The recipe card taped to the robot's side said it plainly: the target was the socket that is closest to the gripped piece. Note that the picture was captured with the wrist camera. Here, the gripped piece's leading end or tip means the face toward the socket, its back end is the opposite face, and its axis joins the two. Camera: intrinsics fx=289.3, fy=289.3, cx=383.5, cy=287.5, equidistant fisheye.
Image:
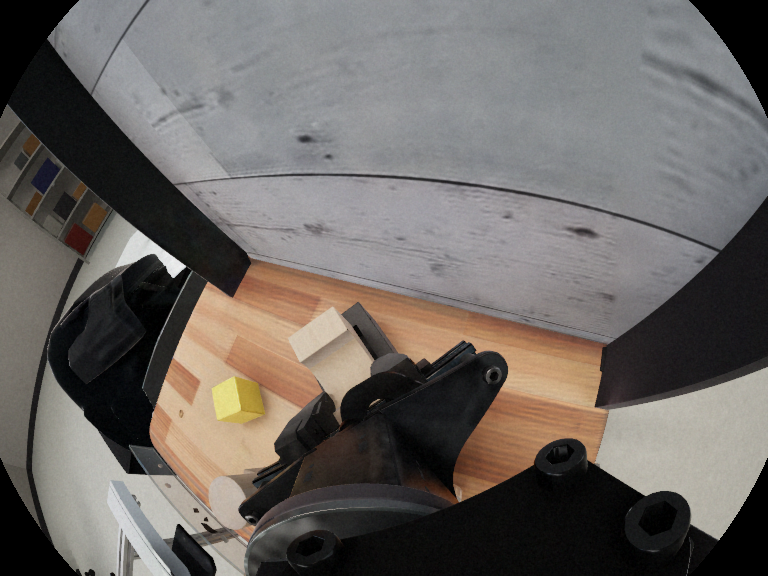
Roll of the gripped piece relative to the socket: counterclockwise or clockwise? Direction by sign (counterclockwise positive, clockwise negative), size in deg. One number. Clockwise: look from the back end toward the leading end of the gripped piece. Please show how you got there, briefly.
Across its leading end, its midline runs from (335, 394) to (378, 365)
Matched to the socket, that would run from (335, 394) to (378, 365)
So it's rolled about 0°
Answer: 0

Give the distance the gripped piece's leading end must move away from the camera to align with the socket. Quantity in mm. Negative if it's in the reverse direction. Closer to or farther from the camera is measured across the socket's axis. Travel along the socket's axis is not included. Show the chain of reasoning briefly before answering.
Leading end at (356, 380), socket at (360, 382)
Gap along the axis ≈ 6.4 mm
Pushed straight in, it lands at (360, 381)
Its miss has a component of 0.4 px away from the camera
Scale that way ≈ 1.63 px/mm
Offset = 0.4 / 1.63 = 0.2 mm
Answer: -0.2

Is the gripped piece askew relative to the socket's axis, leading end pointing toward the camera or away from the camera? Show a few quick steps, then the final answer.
If it were straight, the gripped piece would be seen about 23° from end-on
It's seen about 18° from end-on
Its back end leans 23 - 18 = 5° toward the camera, so its leading end points away from the camera
Answer: Away
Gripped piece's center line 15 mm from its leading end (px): (348, 376)
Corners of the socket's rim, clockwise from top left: (314, 354), (356, 324), (415, 412), (366, 444)
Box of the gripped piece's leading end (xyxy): [311, 324, 409, 439]
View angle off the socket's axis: 22°
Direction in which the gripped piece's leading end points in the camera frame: [0.20, 0.42, 0.88]
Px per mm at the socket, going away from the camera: 1.6
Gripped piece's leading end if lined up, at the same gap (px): (356, 380)
